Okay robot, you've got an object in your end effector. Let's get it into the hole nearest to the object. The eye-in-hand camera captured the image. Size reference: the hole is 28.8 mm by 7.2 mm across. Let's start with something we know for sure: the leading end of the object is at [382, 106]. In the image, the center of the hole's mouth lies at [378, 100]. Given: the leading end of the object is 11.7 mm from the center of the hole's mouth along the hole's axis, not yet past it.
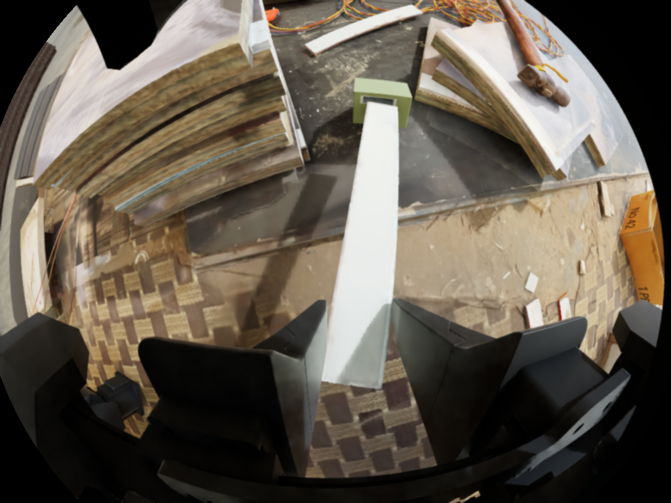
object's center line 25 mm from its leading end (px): [381, 119]
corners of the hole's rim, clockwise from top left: [363, 96], [394, 99], [393, 105], [362, 102]
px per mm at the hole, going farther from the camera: 0.9
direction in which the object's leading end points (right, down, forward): [0.17, -0.88, 0.45]
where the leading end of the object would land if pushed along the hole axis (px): [381, 101]
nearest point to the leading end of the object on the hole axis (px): [379, 106]

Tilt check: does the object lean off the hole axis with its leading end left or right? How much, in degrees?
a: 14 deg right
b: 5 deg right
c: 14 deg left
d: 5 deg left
b

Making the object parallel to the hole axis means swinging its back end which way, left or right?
right

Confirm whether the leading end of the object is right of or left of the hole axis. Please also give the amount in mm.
2.8 mm right

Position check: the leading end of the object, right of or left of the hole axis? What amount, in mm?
2.8 mm right
